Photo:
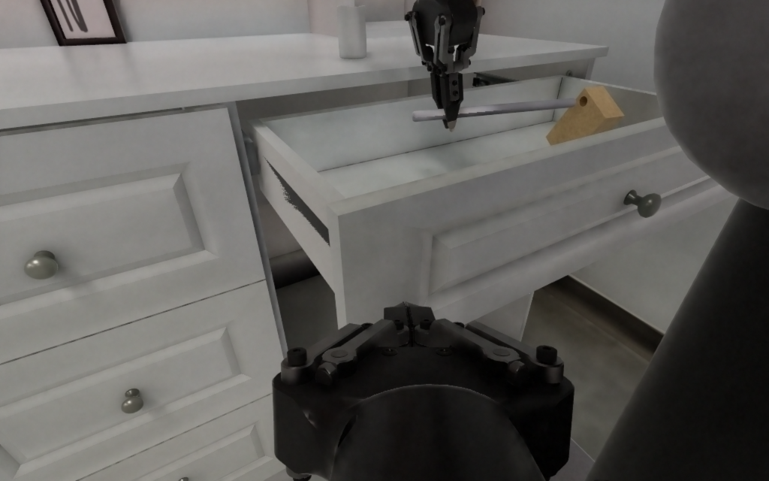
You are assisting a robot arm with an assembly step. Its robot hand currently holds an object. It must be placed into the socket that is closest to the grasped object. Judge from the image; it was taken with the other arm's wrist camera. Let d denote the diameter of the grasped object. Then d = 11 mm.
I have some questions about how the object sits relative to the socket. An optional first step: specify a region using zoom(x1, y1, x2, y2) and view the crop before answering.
zoom(520, 70, 620, 170)
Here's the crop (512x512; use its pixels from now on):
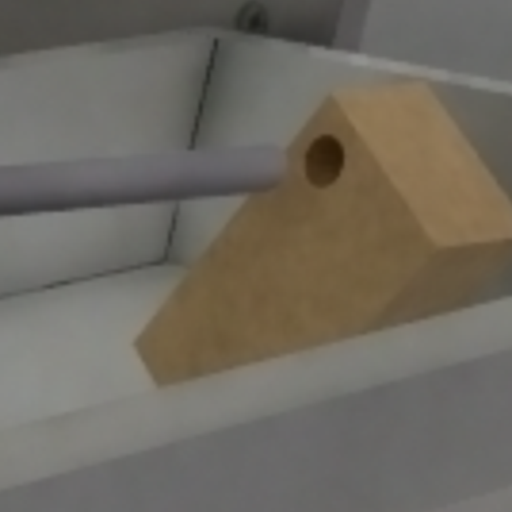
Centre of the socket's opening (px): (324, 161)
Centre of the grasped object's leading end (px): (273, 167)
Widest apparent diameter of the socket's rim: 54 px
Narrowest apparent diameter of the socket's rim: 39 px
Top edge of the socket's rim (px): (325, 134)
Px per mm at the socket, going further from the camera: 3.3
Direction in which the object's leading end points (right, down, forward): [0.94, -0.18, 0.29]
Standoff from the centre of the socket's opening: 20.1 mm
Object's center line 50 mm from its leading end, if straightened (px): (103, 186)
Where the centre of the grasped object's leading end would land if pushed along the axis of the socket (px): (339, 160)
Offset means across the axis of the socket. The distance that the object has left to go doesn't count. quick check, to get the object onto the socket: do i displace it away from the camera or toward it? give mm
away from the camera, 4.6 mm
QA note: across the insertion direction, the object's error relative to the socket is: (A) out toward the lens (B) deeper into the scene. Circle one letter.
A
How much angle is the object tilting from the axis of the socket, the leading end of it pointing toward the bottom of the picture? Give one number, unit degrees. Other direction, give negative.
1.0
